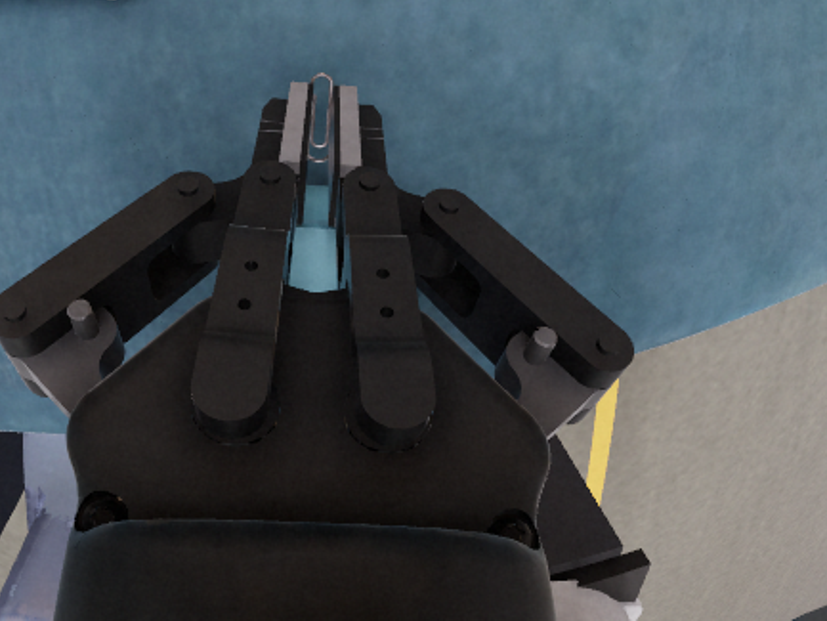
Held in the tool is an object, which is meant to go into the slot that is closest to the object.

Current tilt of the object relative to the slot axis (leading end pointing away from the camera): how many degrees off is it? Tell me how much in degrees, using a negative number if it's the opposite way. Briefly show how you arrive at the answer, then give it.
If it were straight, the object would be seen about 76° from end-on
It's seen about 69° from end-on
Its back end leans 76 - 69 = 7° toward the camera, so its leading end points away from the camera
So: +7
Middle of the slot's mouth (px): (314, 222)
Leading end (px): (317, 162)
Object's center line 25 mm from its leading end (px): (323, 83)
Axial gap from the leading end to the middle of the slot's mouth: 18.0 mm
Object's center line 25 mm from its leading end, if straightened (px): (323, 82)
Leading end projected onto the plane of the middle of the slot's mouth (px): (314, 217)
